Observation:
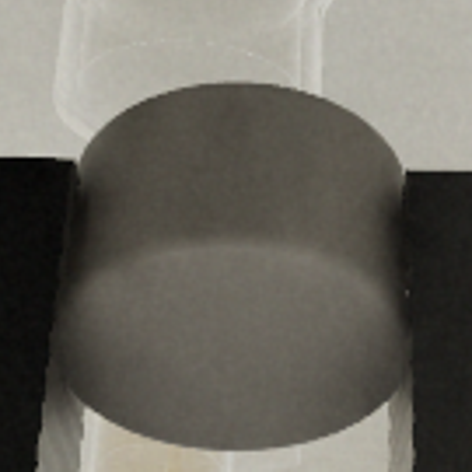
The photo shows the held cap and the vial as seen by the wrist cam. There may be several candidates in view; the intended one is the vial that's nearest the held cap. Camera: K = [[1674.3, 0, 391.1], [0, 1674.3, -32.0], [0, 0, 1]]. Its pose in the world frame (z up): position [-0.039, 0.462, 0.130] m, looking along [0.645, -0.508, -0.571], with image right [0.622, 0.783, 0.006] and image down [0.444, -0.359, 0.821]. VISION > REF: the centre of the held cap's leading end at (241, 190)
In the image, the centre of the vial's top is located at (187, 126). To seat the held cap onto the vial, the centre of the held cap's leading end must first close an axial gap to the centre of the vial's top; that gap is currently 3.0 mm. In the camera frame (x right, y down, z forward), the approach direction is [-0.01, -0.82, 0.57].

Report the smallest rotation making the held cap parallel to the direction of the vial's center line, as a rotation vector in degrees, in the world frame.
[8, 9, 0]

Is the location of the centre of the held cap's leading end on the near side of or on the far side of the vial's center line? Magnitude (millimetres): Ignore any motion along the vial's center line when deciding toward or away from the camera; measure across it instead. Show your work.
Leading end at (241, 190), vial at (187, 126)
Gap along the axis ≈ 3.0 mm
Pushed straight on, it lands at (243, 147)
Its miss has a component of 17.7 px to the far side
Scale that way ≈ 7.93 px/mm
Offset = 17.7 / 7.93 = 2.2 mm
Answer: 2.2 mm to the far side

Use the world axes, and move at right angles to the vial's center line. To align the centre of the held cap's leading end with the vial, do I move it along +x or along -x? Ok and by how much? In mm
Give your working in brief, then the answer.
Move right ≈ -3.5 mm, along [0.71, 0.71, 0.00]
Move to the far side ≈ -2.2 mm, along [0.71, -0.71, 0.00]
x: -3.5 × 0.71 + -2.2 × 0.71 = -4.0 mm
Answer: 4.0 mm -x

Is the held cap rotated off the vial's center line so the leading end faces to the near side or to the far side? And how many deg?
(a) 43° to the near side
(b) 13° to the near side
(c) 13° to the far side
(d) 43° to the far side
c
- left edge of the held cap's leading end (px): (71, 179)
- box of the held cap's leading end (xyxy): [73, 75, 407, 290]
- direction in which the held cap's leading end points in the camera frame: [-0.01, -0.68, 0.74]
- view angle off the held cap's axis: 50°
